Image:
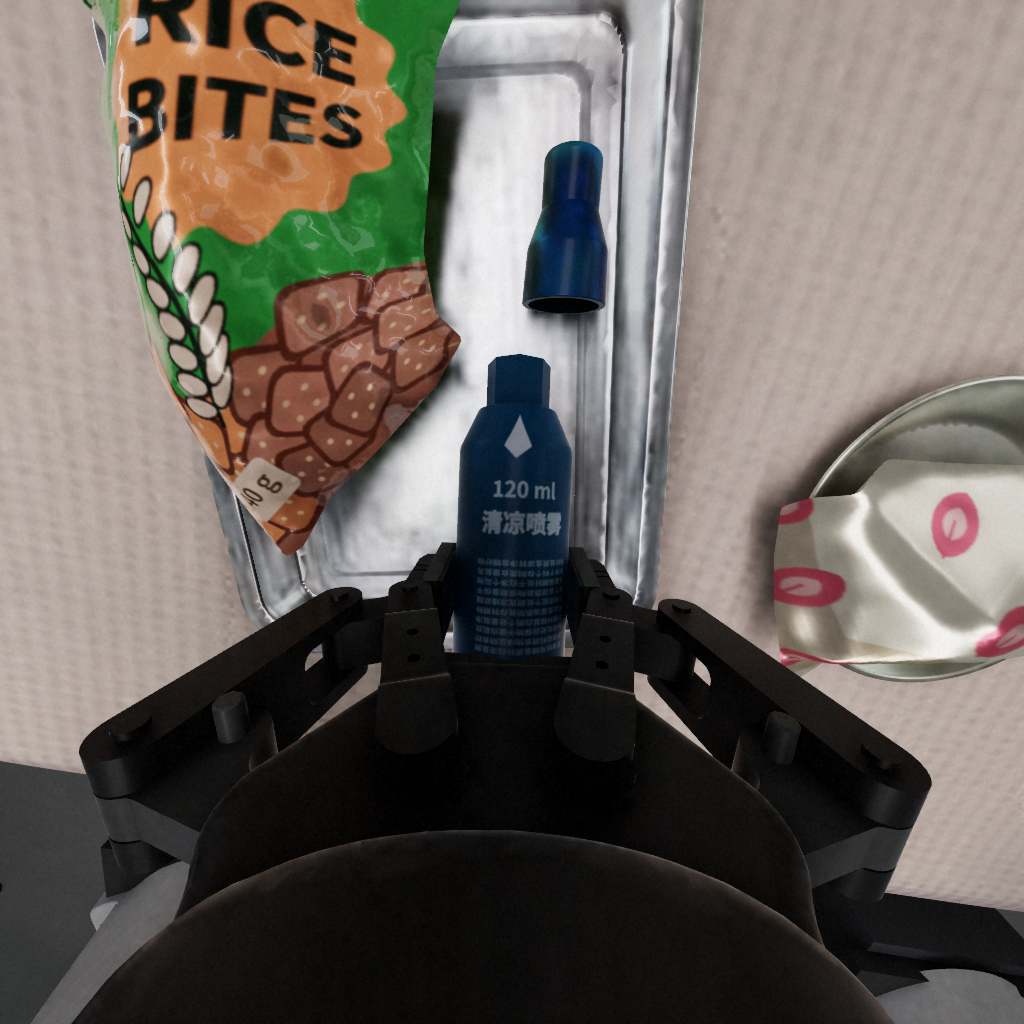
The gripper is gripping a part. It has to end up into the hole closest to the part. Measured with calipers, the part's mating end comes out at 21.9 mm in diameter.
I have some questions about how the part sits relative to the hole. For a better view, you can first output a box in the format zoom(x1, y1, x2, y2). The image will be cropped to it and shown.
zoom(300, 220, 700, 620)
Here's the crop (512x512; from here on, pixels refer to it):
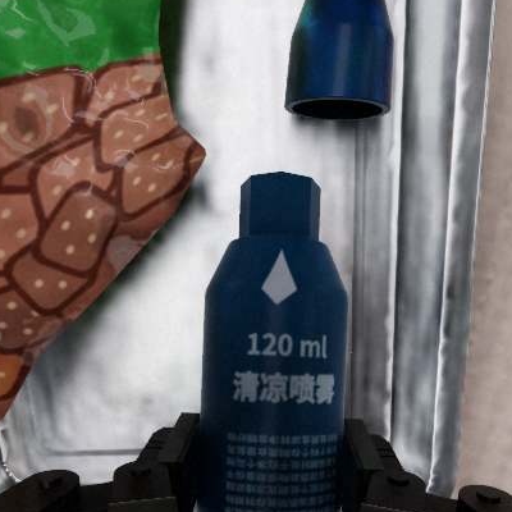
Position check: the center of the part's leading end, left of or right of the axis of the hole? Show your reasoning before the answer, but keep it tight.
Leading end at [280, 187], hole at [336, 110]
Gap along the axis ≈ 20.4 mm
Pushed straight in, it lands at [284, 110]
Its miss has a component of 52.6 px left
Scale that way ≈ 3.58 px/mm
Offset = 52.6 / 3.58 = 14.7 mm
So: Left
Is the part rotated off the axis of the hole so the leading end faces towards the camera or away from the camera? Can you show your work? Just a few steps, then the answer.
If it were straight, the part would be seen about 86° from end-on
It's seen about 70° from end-on
Its rear end leans 86 - 70 = 16° towards the camera, so its leading end points away from the camera
So: Away
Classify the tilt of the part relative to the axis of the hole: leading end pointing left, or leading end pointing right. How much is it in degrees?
Left, 1°
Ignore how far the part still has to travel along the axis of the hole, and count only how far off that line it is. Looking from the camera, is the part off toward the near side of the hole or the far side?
Far side
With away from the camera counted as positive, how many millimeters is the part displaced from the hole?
2.5 mm
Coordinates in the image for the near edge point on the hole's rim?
[340, 99]
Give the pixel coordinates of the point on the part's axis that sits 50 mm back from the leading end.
[274, 356]
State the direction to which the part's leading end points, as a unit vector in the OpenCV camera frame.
[0.04, -1.00, -0.01]
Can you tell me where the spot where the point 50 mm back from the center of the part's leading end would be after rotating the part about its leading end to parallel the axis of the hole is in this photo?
[273, 351]
